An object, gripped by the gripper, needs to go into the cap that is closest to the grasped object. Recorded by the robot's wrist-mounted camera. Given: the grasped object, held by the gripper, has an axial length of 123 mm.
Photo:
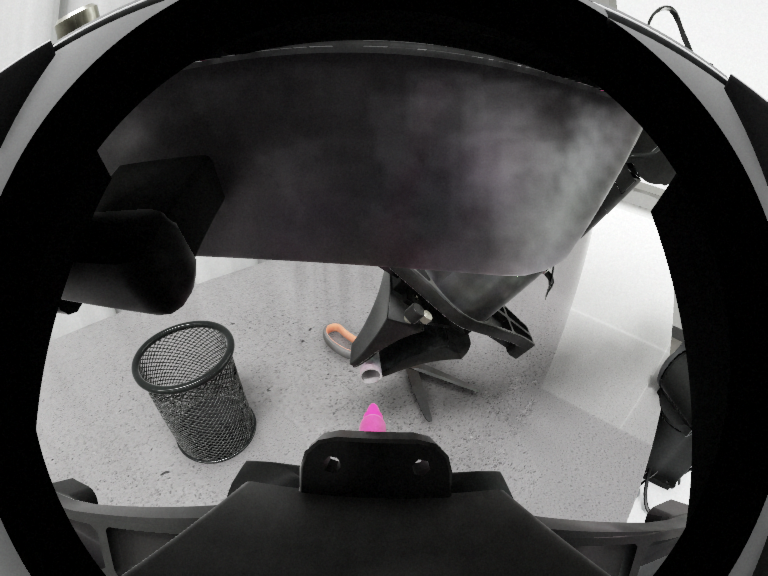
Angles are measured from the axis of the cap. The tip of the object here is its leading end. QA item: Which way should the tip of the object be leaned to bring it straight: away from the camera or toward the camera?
The tip should be leaned 23° toward the camera.
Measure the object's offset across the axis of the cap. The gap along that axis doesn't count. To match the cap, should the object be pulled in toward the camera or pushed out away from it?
Pulled in
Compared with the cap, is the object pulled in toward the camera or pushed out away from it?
Pushed out
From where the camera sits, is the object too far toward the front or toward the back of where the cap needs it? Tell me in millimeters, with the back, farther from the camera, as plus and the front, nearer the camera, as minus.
+2.9 mm
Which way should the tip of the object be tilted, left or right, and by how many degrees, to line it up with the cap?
Left, 4 degrees
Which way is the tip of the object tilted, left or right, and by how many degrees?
Right, 4 degrees
